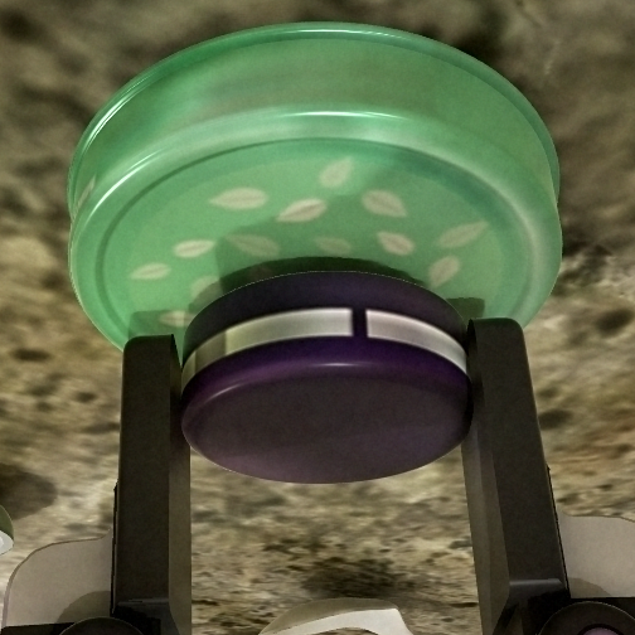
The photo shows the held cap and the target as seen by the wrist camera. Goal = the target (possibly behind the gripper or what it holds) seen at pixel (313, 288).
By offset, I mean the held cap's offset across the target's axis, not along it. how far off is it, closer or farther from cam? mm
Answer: farther, 3.7 mm
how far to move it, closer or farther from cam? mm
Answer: closer, 3.7 mm
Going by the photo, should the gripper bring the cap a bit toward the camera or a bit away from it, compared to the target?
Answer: A bit toward the camera, 3.7 mm.
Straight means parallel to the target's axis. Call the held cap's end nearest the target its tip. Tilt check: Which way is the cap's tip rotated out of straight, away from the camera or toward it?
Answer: The tip is rotated 3° toward the camera.
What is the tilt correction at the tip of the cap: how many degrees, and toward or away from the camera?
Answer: 3° away from the camera
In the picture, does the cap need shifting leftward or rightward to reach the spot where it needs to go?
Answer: It needs shifting leftward.
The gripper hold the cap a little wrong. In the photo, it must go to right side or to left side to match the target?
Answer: Left side
